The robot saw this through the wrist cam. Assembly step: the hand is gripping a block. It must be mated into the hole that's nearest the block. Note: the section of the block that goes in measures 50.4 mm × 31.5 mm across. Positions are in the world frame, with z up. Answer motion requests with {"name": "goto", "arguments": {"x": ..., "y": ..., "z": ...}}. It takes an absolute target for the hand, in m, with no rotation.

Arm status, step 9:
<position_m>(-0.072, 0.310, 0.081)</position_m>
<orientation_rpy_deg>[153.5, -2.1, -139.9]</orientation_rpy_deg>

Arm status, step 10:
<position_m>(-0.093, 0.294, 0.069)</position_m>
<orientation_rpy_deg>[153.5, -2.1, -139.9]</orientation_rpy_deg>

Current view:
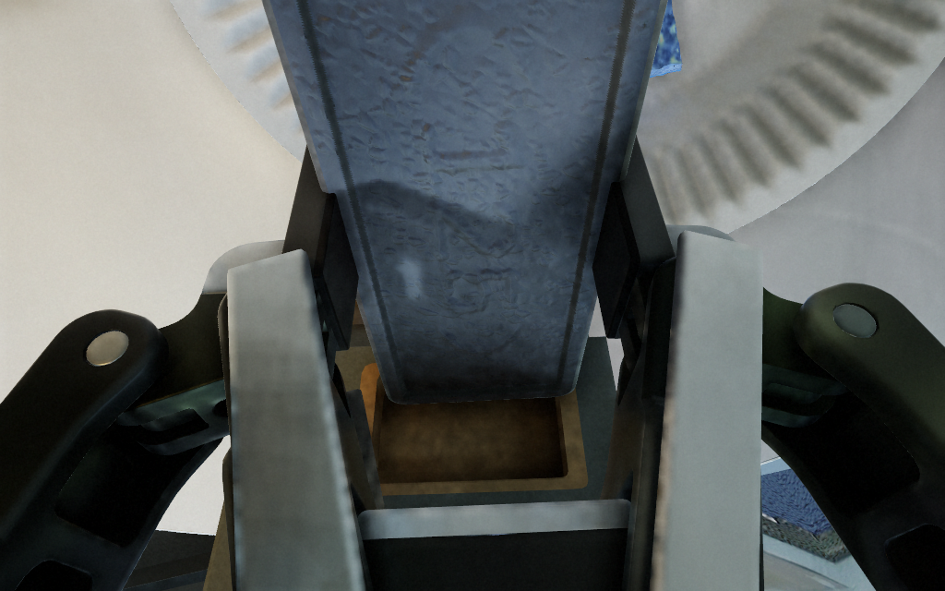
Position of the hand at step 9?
(-0.072, 0.310, 0.081)

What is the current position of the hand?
(-0.093, 0.294, 0.069)
